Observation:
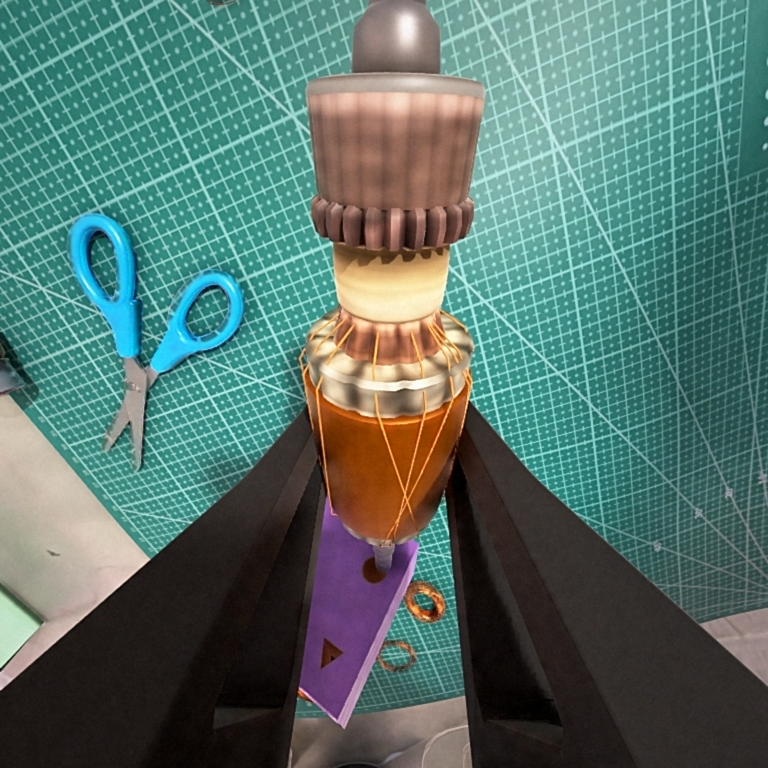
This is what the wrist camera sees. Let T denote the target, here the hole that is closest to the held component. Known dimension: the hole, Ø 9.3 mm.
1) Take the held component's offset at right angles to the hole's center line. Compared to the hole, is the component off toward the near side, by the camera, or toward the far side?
Toward the far side, 1.7 mm.
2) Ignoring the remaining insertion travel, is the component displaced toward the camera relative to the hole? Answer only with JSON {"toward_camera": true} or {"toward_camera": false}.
{"toward_camera": false}
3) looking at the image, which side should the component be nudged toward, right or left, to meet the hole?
left
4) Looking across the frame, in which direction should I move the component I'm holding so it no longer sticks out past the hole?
To the left.
